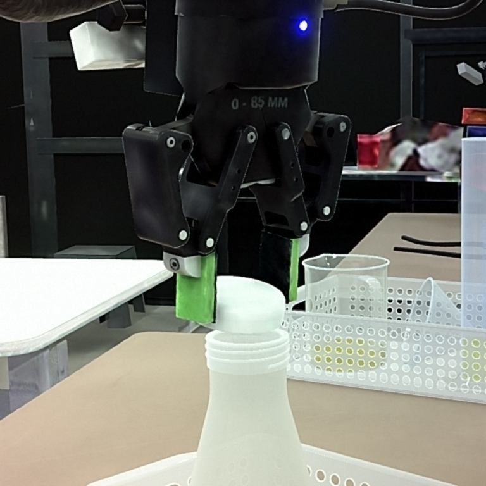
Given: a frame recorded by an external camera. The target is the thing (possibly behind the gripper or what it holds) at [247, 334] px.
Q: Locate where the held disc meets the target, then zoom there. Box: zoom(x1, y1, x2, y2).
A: zoom(150, 200, 360, 410)
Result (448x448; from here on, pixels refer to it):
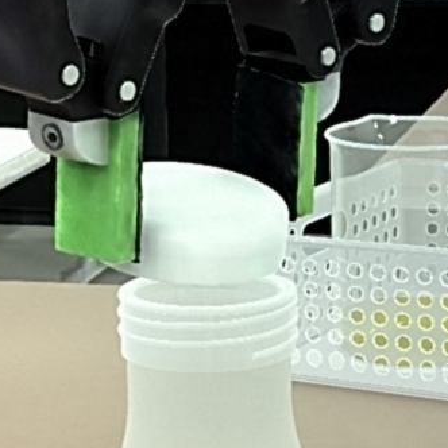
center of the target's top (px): [207, 287]
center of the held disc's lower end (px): [181, 247]
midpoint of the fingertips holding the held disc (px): [186, 247]
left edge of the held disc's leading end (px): [79, 237]
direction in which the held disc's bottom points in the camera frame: [-0.11, 0.95, 0.30]
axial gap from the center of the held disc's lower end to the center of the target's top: 8 mm
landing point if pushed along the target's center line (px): [182, 278]
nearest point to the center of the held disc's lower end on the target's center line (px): [206, 255]
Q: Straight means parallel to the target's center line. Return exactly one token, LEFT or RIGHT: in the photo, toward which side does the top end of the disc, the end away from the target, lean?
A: RIGHT
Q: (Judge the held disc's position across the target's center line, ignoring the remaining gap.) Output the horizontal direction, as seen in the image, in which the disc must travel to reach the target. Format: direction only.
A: right
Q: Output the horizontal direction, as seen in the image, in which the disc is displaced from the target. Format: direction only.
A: left
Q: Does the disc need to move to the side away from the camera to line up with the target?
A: No
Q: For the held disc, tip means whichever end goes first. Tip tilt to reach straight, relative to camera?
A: 9° toward the camera.
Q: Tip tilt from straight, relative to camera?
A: 9° away from the camera.
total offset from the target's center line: 12 mm
